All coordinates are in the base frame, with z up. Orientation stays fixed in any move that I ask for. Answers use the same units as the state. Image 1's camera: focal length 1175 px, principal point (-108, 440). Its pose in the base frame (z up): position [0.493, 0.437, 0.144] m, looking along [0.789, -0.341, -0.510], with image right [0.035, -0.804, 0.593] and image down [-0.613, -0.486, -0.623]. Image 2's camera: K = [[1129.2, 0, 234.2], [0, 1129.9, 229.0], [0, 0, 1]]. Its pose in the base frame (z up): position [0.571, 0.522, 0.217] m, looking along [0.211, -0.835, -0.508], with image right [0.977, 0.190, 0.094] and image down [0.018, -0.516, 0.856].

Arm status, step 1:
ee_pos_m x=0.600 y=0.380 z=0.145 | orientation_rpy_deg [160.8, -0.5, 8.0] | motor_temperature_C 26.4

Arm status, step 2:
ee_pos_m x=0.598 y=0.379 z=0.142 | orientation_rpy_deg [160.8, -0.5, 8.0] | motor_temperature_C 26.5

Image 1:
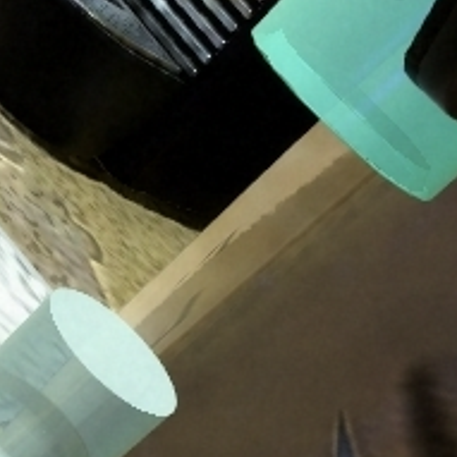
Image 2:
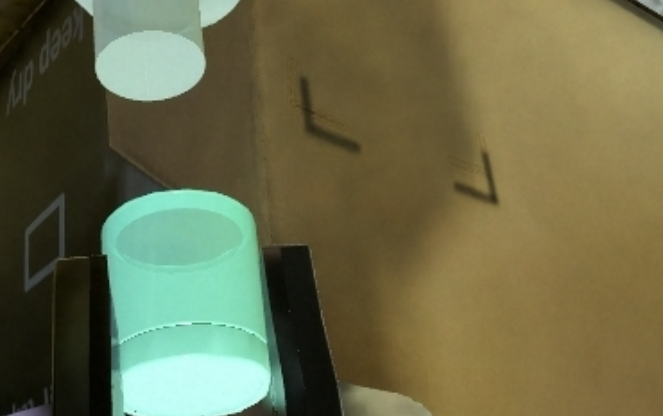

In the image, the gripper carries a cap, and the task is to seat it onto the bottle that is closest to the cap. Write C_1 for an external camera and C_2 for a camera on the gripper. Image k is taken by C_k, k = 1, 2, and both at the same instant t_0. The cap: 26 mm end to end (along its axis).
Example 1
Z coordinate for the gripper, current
0.142
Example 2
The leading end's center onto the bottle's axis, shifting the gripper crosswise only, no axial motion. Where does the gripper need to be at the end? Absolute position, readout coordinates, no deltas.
x=0.596 y=0.379 z=0.142
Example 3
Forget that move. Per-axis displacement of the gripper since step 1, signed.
x=-0.002 y=-0.001 z=-0.003
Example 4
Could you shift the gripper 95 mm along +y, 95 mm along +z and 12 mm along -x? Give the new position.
x=0.586 y=0.474 z=0.237
